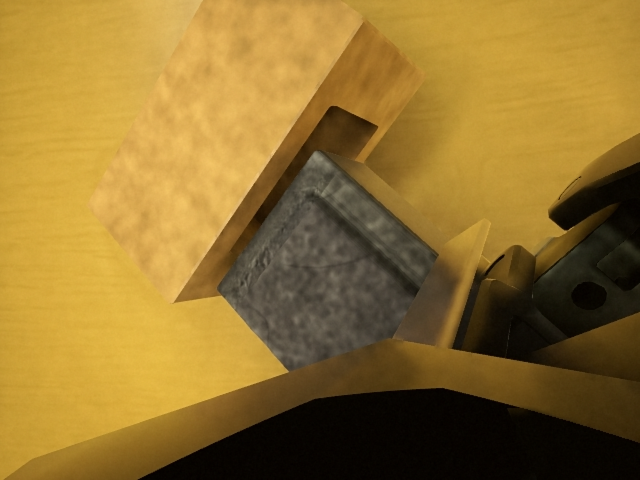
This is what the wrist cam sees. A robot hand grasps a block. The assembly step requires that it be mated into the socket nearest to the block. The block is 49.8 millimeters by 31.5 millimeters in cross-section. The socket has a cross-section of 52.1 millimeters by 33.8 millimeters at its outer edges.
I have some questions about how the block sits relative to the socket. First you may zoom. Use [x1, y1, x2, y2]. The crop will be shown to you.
[140, 20, 500, 380]
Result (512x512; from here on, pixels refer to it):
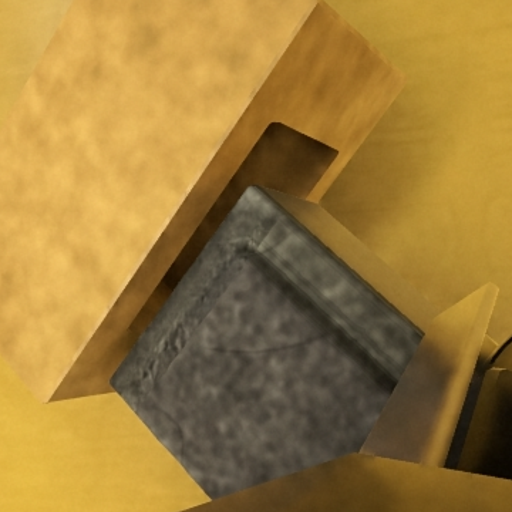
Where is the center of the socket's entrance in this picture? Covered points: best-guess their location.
[236, 238]
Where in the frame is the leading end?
[213, 288]
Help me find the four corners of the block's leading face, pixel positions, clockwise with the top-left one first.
[247, 179], [315, 201], [187, 371], [102, 382]
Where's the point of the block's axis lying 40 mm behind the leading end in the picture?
[352, 425]
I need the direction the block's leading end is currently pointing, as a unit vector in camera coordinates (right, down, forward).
[-0.67, -0.66, 0.34]
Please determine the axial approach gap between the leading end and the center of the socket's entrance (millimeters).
5.3 mm
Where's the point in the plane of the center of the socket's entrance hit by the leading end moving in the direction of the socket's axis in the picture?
[196, 272]
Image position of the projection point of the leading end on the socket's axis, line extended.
[253, 254]
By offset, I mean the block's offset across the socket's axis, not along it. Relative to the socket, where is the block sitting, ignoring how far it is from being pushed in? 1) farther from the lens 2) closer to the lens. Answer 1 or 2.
2
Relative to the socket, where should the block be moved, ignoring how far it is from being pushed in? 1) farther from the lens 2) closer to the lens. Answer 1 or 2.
1
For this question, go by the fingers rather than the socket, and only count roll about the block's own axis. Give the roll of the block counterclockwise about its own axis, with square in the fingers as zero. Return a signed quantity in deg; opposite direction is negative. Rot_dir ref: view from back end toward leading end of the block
8
